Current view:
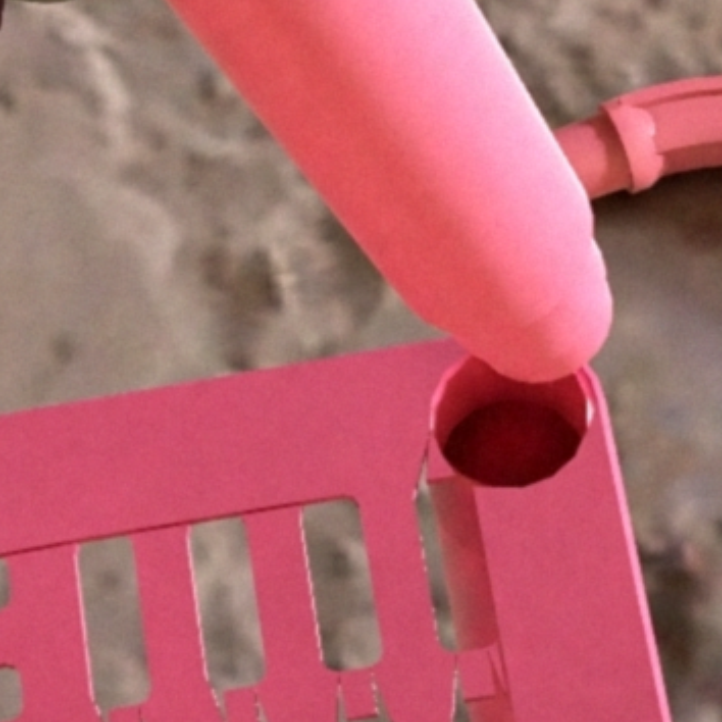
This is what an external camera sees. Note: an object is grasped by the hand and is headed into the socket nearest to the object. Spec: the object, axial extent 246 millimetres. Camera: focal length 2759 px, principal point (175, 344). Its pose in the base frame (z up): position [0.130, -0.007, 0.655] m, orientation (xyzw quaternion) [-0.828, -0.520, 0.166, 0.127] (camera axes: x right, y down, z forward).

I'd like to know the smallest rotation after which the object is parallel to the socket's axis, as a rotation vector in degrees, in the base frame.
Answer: [-12, 5, 0]
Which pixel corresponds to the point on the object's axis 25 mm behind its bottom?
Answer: (488, 237)
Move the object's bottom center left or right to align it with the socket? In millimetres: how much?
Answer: 5 mm left
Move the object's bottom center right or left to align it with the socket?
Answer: left
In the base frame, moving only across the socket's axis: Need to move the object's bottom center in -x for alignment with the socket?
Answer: yes
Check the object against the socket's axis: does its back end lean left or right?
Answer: left
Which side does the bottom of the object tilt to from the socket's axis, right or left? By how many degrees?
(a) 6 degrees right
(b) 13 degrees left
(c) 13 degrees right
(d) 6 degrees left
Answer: c
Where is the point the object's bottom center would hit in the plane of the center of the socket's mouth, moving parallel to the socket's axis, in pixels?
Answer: (546, 413)
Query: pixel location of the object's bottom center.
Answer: (541, 315)
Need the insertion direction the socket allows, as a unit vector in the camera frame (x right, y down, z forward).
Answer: [0.14, 0.38, 0.91]
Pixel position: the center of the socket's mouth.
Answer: (509, 414)
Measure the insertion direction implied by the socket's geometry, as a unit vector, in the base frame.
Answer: [0.00, 0.00, -1.00]
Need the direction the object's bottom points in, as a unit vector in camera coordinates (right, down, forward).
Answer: [0.36, 0.36, 0.86]
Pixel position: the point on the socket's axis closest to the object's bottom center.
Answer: (500, 317)
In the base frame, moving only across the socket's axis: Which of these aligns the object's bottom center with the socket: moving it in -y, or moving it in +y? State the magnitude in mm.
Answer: 5 mm -y
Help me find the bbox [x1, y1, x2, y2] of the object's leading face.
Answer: [472, 248, 611, 382]
